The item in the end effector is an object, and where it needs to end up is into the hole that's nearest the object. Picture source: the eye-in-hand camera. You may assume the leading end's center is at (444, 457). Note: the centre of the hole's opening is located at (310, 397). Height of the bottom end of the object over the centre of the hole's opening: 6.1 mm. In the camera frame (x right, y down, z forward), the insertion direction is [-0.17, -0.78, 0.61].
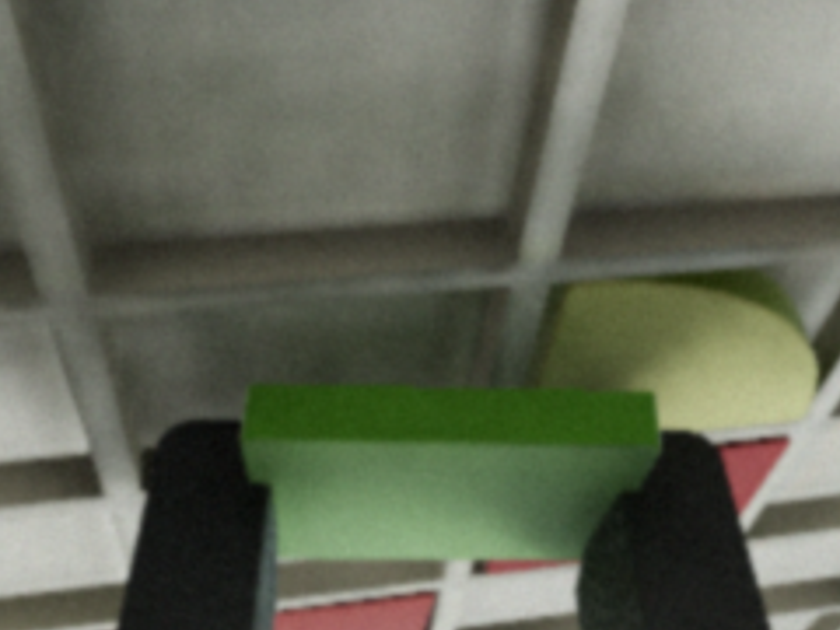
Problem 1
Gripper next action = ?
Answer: Tilt the object's back end 8° right and 4° closer to the camera, pivoting on its leading end. Turn it 2° clockwise, as seen from its back end. Move the object 9.0 mm left. Then slide it straight in.
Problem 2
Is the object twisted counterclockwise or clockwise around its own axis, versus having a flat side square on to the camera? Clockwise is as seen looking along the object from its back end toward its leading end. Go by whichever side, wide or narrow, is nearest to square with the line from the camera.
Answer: Clockwise
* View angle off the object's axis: 71°
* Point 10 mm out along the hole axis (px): (320, 531)
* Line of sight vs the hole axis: 63°
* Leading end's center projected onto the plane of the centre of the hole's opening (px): (432, 380)
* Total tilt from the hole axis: 10°
